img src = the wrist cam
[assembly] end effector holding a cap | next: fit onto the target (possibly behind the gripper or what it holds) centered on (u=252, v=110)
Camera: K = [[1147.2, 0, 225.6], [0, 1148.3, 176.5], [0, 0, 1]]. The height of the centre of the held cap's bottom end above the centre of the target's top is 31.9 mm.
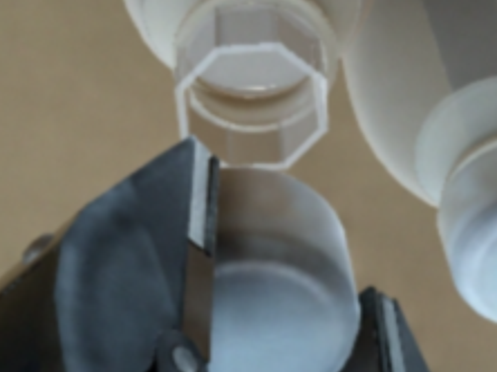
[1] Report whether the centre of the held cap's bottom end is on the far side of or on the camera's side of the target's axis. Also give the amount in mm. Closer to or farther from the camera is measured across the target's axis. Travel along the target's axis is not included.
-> Far side, 5 mm
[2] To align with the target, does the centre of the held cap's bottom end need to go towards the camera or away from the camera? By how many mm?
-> Towards, 5 mm
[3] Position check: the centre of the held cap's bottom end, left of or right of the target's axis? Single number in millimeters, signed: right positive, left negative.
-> -3
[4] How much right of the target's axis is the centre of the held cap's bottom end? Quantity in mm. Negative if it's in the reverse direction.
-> -3
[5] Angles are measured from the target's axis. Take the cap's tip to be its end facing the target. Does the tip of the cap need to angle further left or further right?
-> Further right
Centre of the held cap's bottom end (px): (236, 256)
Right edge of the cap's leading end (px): (345, 248)
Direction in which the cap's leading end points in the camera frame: [-0.06, -0.55, 0.83]
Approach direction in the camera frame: [-0.01, -0.58, 0.82]
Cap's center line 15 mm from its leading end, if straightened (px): (238, 325)
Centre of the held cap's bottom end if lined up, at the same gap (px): (258, 226)
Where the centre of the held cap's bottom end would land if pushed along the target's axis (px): (233, 137)
